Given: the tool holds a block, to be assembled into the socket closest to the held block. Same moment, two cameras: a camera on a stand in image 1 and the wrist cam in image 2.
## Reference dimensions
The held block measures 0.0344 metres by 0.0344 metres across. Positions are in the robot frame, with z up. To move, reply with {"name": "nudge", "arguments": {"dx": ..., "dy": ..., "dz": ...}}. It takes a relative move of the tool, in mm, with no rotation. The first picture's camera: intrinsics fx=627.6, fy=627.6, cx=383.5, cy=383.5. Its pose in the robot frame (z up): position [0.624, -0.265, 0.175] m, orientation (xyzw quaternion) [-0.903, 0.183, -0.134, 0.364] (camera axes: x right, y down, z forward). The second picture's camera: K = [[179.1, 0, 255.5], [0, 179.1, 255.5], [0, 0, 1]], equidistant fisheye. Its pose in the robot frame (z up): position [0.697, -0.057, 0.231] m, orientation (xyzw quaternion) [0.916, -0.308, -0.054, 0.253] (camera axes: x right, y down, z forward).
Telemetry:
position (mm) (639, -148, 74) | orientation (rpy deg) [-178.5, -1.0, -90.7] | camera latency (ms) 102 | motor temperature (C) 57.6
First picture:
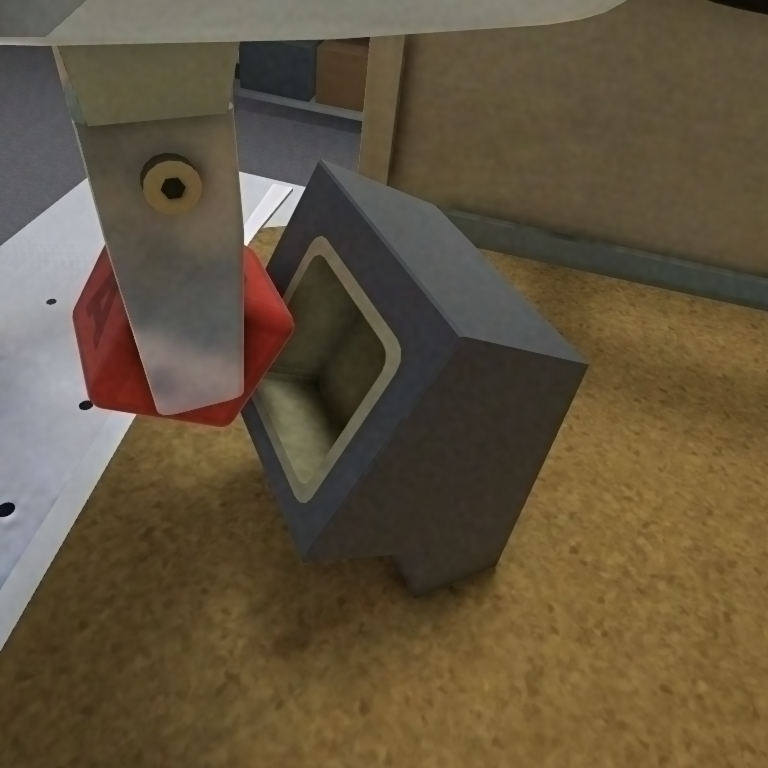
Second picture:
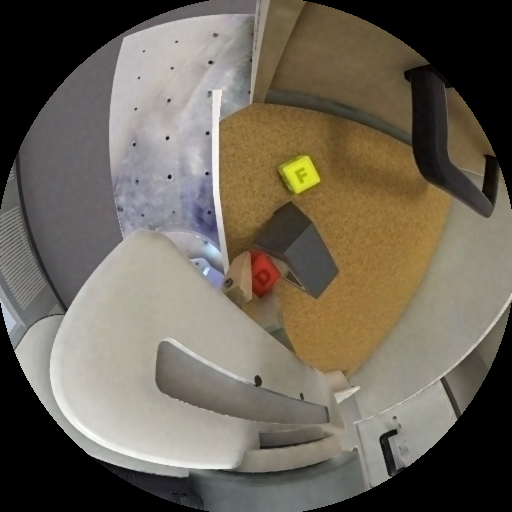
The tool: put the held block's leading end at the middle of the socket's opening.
{"name": "nudge", "arguments": {"dx": 10, "dy": -20, "dz": 5}}
